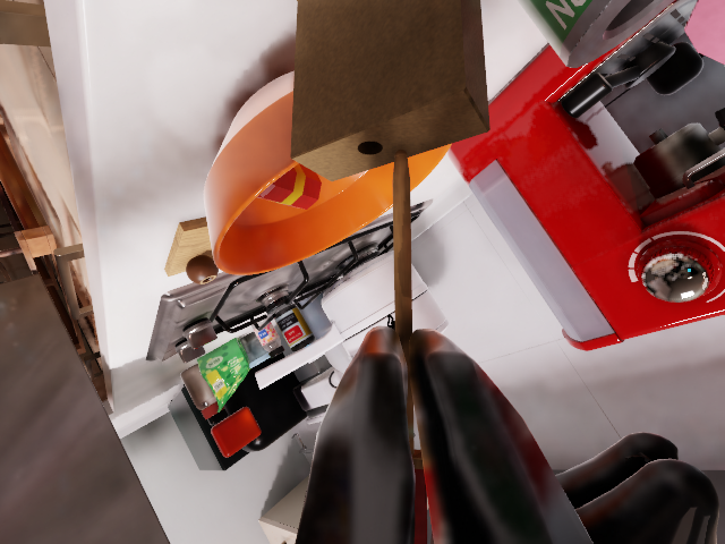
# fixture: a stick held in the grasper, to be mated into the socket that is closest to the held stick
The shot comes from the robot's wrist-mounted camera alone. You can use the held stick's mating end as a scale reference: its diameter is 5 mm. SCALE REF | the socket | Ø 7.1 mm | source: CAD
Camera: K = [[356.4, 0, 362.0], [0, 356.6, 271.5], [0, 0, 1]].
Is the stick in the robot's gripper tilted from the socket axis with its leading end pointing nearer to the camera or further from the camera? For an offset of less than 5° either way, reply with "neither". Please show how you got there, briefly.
If it were straight, the stick would be seen about 60° from end-on
It's seen about 76° from end-on
Its rear end leans 76 - 60 = 16° further from the camera, so its leading end points nearer to the camera
Answer: Nearer
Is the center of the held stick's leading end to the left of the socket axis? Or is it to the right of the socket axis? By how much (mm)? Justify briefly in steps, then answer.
Leading end at (400, 149), socket at (370, 148)
Gap along the axis ≈ 1.1 mm
Pushed straight in, it lands at (400, 145)
Its miss has a component of 30.7 px to the right
Scale that way ≈ 3.58 px/mm
Offset = 30.7 / 3.58 = 8.6 mm
Answer: Right, 8.6 mm
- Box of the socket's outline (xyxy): [357, 141, 382, 154]
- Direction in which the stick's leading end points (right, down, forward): [-0.02, -1.00, -0.08]
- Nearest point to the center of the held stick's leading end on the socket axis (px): (370, 151)
